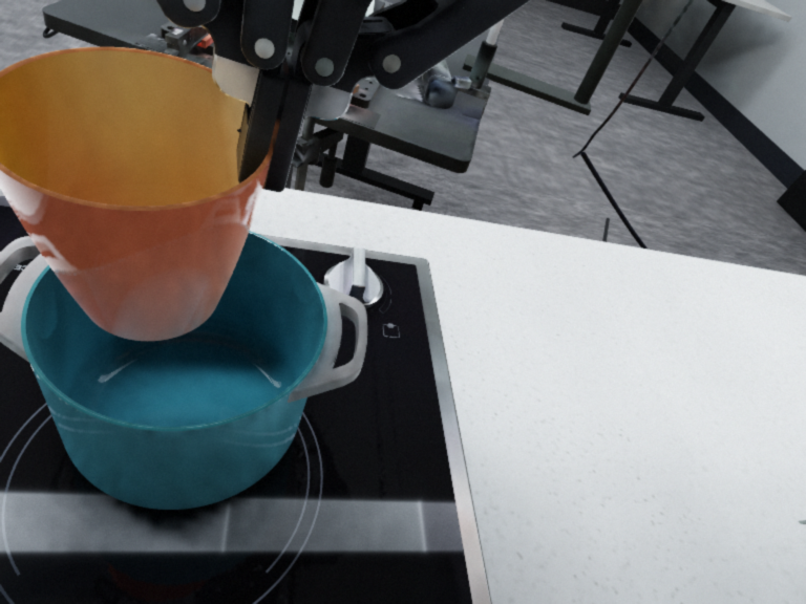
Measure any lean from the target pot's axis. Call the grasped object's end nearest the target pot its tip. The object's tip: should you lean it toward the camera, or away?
toward
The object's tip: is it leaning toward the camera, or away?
away
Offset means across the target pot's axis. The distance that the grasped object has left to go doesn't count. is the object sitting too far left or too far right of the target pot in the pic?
too far left
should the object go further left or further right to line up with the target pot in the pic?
further right
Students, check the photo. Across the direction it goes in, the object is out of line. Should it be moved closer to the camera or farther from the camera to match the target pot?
Closer
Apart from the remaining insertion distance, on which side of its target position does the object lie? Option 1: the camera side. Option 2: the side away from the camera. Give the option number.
2
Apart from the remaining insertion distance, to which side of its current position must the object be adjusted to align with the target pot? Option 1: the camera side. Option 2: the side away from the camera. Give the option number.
1
